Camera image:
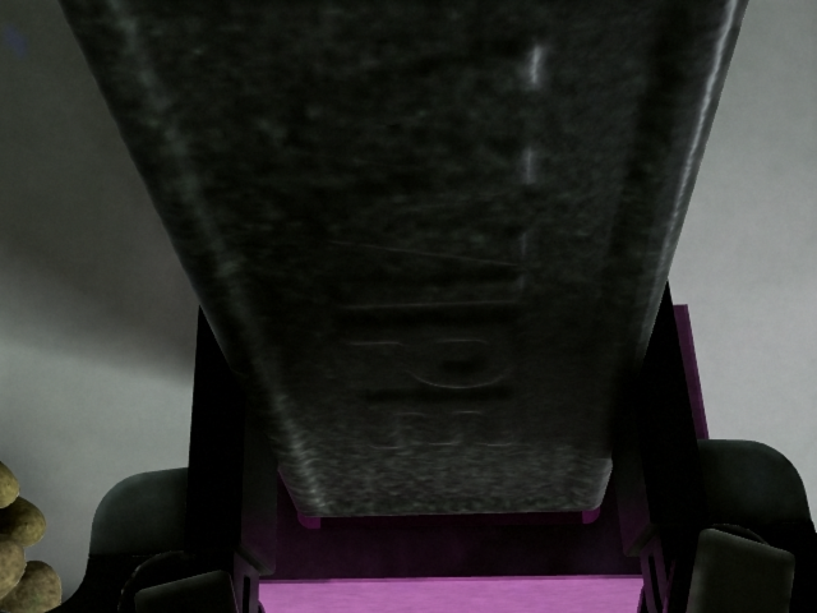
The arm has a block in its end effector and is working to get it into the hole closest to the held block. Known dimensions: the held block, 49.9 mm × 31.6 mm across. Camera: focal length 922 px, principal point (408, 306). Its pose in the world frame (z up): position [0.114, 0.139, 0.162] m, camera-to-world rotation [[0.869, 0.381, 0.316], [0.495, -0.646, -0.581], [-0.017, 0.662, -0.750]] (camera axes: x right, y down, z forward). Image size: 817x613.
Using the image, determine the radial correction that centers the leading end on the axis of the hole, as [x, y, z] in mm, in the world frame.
[-0.2, -0.1, -0.1]

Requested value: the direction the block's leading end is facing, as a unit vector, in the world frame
[0.53, -0.80, -0.27]

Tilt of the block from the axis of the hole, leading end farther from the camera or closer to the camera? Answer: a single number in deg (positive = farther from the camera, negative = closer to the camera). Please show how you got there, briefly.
Leading end at (446, 430)
50 mm back along its center line: (433, 259)
If it were straight, that would be at (434, 288)
The difference has a component of 29.9 px farther from the camera
At about 6.91 px/mm, that's 29.9 / 6.91 = 4.3 mm
Its rear end leans asin(4.3 / 50) = 5° that way, so its leading end points closer to the camera
Final answer: -5

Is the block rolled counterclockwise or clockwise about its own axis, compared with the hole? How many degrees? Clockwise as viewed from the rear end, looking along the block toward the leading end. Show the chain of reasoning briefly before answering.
Across its leading end, its midline runs from (303, 434) to (591, 425)
Matched to the hole, that would run from (303, 433) to (591, 426)
So it's rolled about 0°
Final answer: 0°

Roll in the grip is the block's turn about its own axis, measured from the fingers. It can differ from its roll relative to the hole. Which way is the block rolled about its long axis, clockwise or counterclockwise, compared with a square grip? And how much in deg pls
clockwise, 1°

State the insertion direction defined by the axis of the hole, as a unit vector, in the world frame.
[0.51, -0.78, -0.35]

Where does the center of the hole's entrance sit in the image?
(445, 433)

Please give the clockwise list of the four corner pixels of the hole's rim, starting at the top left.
(306, 353), (583, 345), (601, 523), (296, 528)

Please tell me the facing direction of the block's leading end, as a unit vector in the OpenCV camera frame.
[0.07, 0.54, 0.84]

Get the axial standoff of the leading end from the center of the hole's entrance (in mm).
2.3 mm

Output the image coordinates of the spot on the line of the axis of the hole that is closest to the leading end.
(445, 429)

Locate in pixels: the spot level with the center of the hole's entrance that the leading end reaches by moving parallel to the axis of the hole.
(446, 434)
